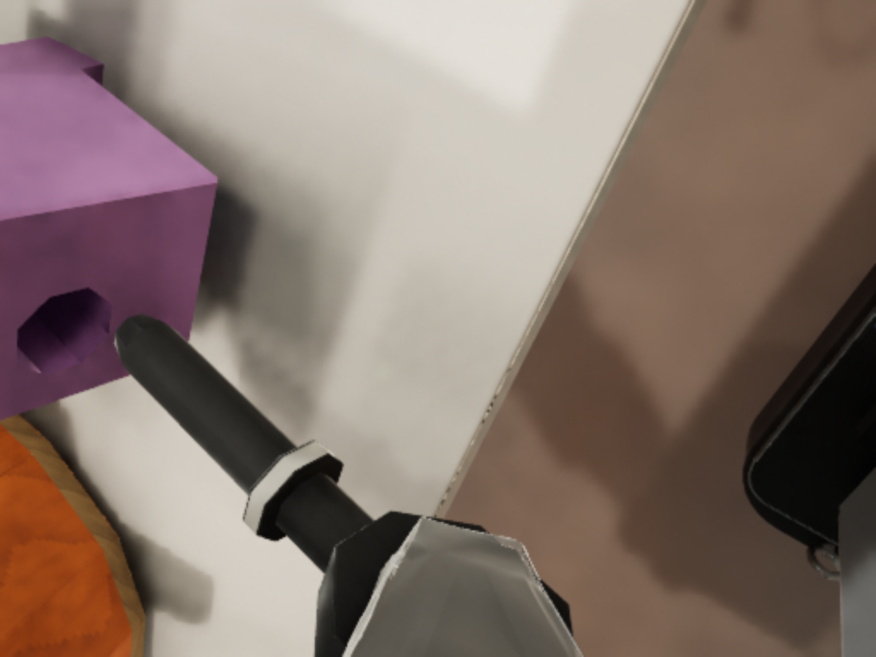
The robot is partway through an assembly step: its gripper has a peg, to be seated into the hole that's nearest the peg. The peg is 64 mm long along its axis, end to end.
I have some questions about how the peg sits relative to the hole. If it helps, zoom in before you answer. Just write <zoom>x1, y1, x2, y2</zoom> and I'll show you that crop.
<zoom>0, 110, 450, 560</zoom>
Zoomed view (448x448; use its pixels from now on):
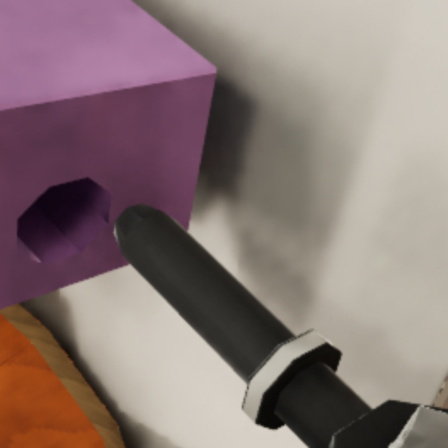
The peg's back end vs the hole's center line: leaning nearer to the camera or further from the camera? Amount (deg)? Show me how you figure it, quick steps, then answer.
Leading end at (130, 219)
30 mm back along its center line: (289, 377)
If it were straight, that would be at (291, 375)
The difference has a component of 0.3 px further from the camera
At about 3.87 px/mm, that's 0.3 / 3.87 = 0.1 mm
Its back end leans asin(0.1 / 30) = 0° that way
Answer: 0°
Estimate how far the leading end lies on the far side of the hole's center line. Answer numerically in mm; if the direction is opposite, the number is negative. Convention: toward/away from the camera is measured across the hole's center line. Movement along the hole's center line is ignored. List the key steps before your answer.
Leading end at (130, 219), hole at (65, 221)
Gap along the axis ≈ 9.3 mm
Pushed straight in, it lands at (89, 178)
Its miss has a component of 17.9 px nearer to the camera
Scale that way ≈ 5.51 px/mm
Offset = 17.9 / 5.51 = 3.2 mm
Answer: -3.2
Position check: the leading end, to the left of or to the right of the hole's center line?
Right
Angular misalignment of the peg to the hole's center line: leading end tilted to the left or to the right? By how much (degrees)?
0°
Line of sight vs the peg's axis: 51°
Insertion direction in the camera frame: [-0.72, -0.56, 0.41]
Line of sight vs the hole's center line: 48°
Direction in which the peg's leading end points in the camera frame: [-0.72, -0.56, 0.41]
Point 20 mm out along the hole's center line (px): (157, 316)
